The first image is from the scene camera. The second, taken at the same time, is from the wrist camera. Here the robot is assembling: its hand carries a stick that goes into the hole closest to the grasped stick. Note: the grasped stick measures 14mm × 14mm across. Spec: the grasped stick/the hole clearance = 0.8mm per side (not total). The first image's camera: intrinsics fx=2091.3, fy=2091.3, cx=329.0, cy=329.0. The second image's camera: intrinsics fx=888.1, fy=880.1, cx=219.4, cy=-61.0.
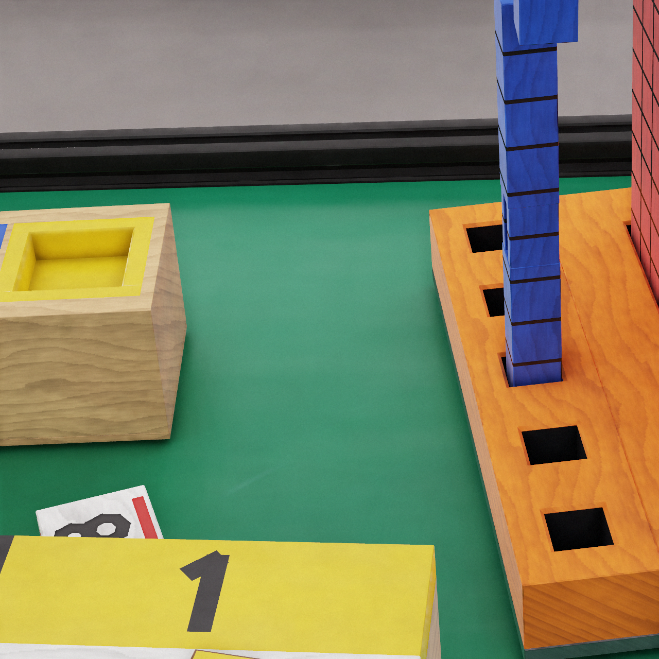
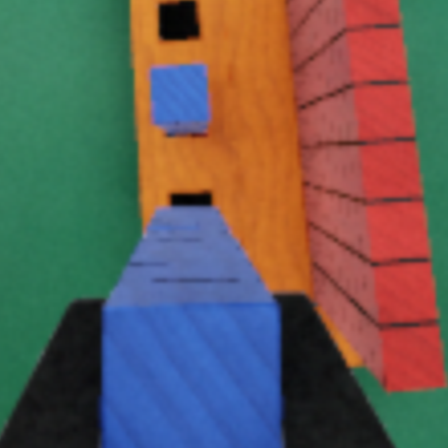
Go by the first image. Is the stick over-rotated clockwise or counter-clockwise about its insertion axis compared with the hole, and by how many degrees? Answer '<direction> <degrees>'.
clockwise 4

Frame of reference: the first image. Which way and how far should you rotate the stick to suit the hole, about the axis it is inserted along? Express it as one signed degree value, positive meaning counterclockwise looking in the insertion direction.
+4°

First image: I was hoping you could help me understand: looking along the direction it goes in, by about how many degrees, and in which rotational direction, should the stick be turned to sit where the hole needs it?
4° counterclockwise

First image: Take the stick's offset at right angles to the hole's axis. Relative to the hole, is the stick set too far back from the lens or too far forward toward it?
Too far back from the lens, 2.8 mm.

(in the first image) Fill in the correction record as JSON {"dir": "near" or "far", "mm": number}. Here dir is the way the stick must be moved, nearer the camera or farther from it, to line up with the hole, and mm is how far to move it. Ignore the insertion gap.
{"dir": "near", "mm": 2.8}
